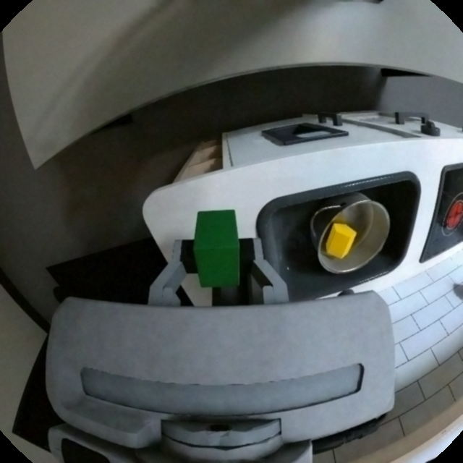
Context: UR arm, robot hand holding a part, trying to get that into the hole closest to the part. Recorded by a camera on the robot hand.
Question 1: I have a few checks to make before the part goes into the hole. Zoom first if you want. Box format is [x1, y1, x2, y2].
[170, 210, 310, 350]
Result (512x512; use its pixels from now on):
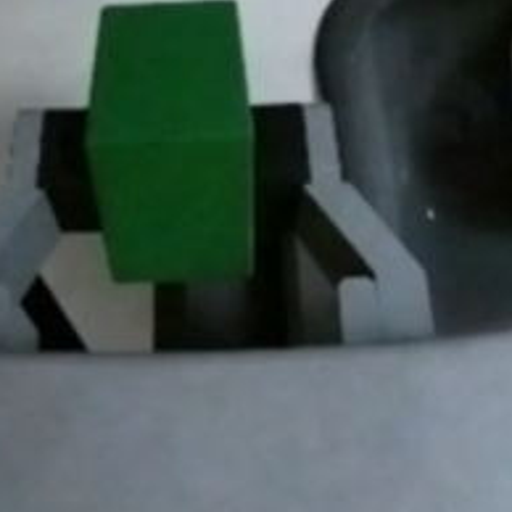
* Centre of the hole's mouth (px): [243, 275]
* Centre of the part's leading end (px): [180, 207]
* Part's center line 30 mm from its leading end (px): [170, 92]
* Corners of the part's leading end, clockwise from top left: [120, 145], [239, 139], [253, 279], [112, 286]
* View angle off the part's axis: 41.8°
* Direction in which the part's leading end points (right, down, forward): [0.02, 0.78, 0.63]
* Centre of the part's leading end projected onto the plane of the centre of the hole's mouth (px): [176, 280]
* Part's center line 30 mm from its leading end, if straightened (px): [186, 123]
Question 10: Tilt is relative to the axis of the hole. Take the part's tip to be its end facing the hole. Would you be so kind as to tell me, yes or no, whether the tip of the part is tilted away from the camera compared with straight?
No
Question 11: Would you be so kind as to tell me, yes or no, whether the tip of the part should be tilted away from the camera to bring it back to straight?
Yes
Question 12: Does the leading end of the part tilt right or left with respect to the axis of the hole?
Right
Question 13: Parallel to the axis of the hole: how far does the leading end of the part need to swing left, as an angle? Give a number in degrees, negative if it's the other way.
7.2
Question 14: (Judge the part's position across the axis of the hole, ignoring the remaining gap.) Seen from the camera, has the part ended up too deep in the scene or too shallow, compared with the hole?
Too shallow
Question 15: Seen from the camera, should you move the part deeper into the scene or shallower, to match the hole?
Deeper
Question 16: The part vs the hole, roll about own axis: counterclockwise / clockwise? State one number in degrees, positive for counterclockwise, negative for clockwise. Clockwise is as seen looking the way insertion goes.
1.2
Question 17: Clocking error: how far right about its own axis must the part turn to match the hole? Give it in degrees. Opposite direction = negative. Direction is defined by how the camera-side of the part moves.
-1.2
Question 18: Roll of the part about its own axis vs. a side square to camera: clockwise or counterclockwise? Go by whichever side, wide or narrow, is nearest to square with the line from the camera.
Clockwise
